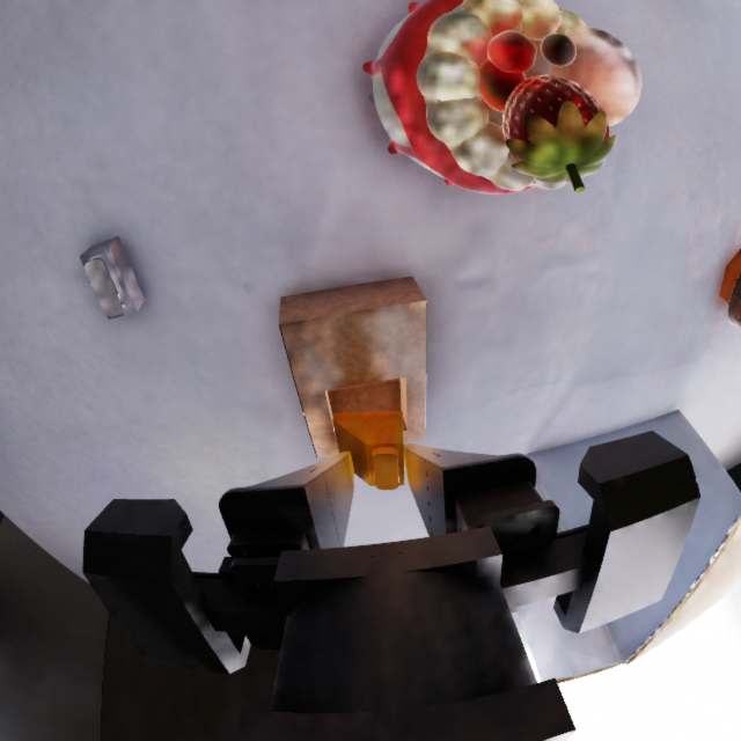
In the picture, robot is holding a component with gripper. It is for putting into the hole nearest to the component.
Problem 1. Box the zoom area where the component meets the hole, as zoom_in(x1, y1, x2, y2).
zoom_in(300, 330, 470, 500)
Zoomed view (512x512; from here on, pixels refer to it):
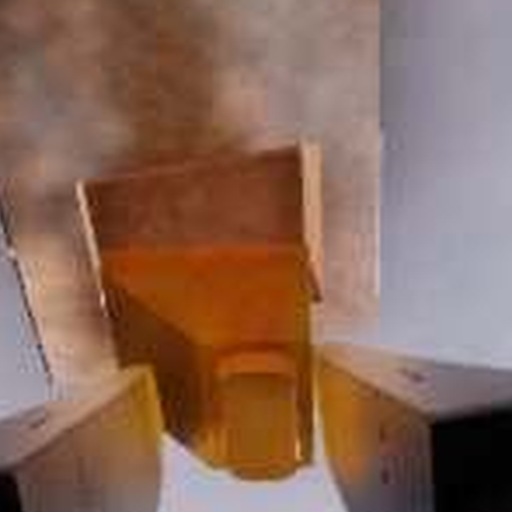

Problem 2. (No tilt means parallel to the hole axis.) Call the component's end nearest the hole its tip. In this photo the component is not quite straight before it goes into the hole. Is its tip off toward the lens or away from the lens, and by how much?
Away from the lens, 3°

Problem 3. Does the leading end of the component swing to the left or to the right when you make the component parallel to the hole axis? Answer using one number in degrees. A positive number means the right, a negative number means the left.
-11

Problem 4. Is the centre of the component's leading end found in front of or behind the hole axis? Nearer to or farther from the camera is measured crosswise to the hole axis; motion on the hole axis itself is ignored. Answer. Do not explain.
behind

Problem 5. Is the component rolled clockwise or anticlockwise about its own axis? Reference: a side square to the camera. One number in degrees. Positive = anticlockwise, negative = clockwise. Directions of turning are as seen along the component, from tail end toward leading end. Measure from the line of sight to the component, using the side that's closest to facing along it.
6
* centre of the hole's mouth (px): (208, 247)
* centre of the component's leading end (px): (212, 316)
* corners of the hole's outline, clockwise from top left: (75, 182), (319, 140), (323, 302), (111, 341)
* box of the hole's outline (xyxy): [75, 140, 323, 341]
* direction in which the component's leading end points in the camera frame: [0.04, -0.62, 0.78]
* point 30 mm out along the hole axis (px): (243, 400)
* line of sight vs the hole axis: 46 degrees
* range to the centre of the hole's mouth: 18.0 cm
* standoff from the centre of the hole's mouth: 0.4 cm
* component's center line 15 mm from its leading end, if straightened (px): (228, 389)
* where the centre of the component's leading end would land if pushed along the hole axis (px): (208, 299)
